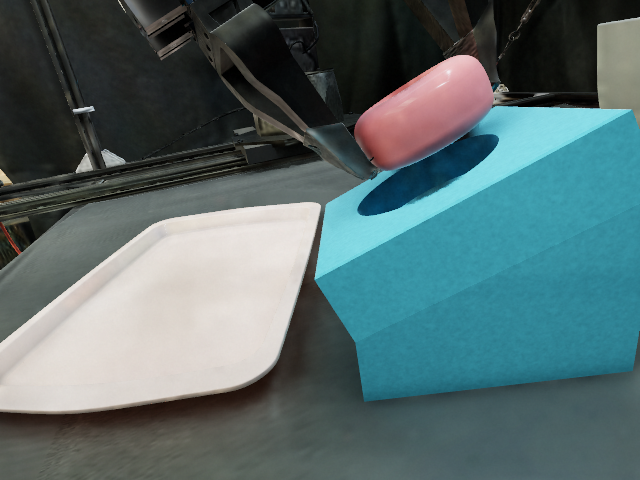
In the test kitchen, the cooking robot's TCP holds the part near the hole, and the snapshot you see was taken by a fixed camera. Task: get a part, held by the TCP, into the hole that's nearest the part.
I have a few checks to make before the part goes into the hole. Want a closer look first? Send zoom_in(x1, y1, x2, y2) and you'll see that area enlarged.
zoom_in(290, 0, 640, 350)
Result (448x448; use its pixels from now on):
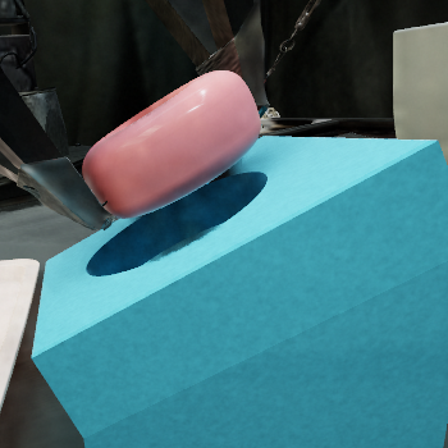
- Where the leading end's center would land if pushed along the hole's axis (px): (194, 198)
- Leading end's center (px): (185, 180)
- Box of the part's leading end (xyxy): [119, 138, 259, 222]
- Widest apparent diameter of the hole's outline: 204 px
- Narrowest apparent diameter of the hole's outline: 47 px
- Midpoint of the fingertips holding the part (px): (182, 177)
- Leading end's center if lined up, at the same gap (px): (160, 204)
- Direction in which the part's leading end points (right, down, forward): [0.54, 0.81, 0.24]
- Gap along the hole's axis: 7 mm
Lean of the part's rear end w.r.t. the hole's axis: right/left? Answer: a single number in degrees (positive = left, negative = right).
1
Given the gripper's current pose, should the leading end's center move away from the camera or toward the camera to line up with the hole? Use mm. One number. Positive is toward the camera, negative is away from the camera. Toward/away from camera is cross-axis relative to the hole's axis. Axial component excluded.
16
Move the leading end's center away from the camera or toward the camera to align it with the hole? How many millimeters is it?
Toward, 16 mm
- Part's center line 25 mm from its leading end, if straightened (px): (151, 114)
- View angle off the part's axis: 79°
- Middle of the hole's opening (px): (170, 223)
